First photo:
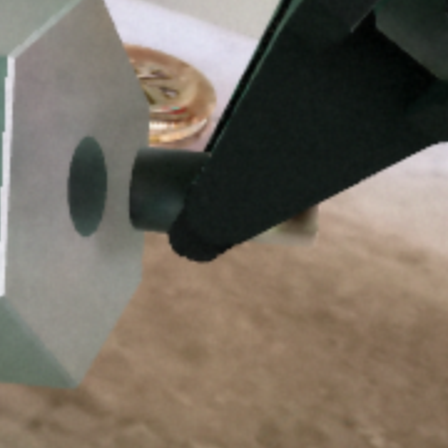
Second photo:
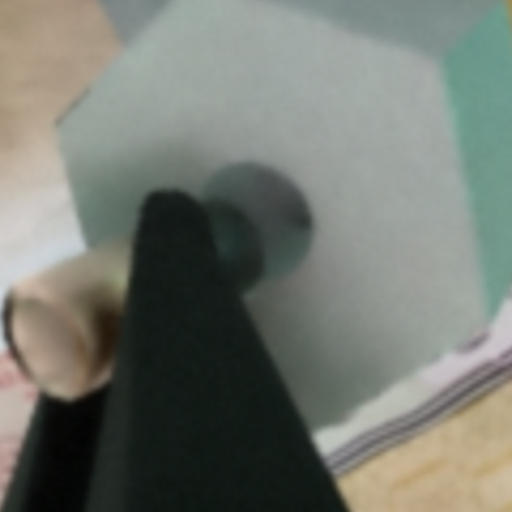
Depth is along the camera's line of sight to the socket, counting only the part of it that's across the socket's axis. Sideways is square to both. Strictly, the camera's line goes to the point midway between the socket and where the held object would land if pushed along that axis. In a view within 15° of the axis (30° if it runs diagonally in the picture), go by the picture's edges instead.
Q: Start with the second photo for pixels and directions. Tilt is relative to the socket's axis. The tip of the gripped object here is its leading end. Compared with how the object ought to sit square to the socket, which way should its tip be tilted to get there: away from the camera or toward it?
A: Away from the camera
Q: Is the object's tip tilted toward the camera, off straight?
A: Yes.
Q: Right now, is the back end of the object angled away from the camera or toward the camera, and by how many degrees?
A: Away from the camera, 6.6 degrees
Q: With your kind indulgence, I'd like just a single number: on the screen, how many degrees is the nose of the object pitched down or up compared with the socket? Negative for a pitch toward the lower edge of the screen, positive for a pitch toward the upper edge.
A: -6.8°
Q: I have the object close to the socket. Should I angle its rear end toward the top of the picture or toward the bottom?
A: Bottom
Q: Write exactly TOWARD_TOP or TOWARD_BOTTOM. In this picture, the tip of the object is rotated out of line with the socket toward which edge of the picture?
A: TOWARD_BOTTOM
